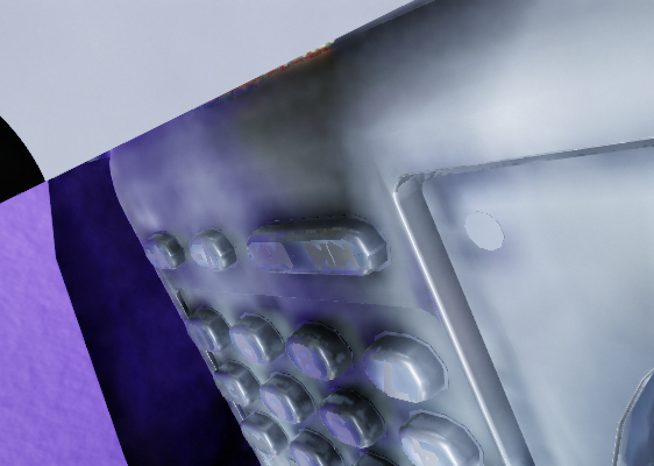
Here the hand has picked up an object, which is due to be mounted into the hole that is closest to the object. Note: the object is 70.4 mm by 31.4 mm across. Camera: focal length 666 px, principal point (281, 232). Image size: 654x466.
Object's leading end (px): (275, 318)
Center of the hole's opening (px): (199, 352)
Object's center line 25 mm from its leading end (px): (388, 334)
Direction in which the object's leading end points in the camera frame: [-0.55, 0.03, 0.83]
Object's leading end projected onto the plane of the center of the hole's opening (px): (228, 312)
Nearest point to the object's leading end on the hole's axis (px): (243, 363)

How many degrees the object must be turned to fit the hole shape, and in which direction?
11° clockwise

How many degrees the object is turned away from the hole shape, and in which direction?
11° counterclockwise

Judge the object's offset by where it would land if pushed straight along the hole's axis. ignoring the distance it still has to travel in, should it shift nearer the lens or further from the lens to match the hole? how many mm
nearer the lens, 4 mm

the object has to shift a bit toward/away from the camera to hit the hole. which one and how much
toward, 4 mm

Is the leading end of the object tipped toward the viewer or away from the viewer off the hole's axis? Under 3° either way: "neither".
neither

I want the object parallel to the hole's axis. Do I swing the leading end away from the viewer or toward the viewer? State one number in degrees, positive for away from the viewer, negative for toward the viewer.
1
